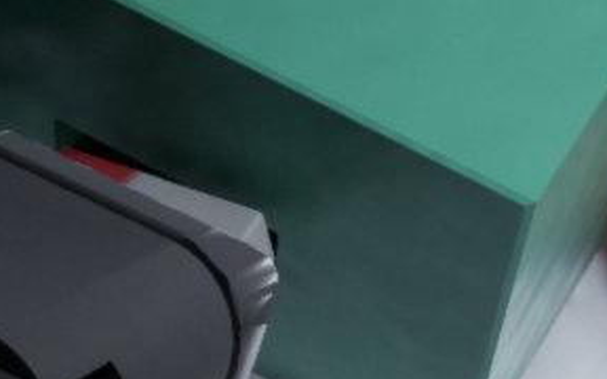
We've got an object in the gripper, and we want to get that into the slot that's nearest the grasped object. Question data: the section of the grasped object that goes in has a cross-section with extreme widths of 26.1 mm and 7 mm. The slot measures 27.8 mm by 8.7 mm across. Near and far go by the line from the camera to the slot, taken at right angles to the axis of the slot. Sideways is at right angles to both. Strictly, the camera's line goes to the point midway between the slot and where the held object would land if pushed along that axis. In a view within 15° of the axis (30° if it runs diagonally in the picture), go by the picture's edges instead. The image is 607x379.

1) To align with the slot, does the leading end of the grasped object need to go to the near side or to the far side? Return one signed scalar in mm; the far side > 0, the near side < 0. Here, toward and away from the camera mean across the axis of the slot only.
5

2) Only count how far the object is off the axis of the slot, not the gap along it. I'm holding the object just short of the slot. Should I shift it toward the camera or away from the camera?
I should shift it away from the camera.

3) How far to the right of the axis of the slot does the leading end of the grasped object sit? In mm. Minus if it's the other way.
0

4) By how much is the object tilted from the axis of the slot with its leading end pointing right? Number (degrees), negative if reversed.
1

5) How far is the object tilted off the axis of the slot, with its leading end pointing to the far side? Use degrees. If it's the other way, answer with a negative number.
1

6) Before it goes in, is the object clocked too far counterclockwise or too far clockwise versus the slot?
counterclockwise

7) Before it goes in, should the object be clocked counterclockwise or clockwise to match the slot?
clockwise

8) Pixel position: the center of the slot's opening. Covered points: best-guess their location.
(164, 198)

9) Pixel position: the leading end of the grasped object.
(168, 200)

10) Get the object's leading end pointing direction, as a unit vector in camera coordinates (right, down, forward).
[0.49, -0.68, 0.55]

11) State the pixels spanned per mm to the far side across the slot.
4.5

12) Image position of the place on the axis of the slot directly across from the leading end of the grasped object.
(149, 216)

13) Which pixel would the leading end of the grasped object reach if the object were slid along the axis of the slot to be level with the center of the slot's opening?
(183, 181)

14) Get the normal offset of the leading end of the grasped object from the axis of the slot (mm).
5
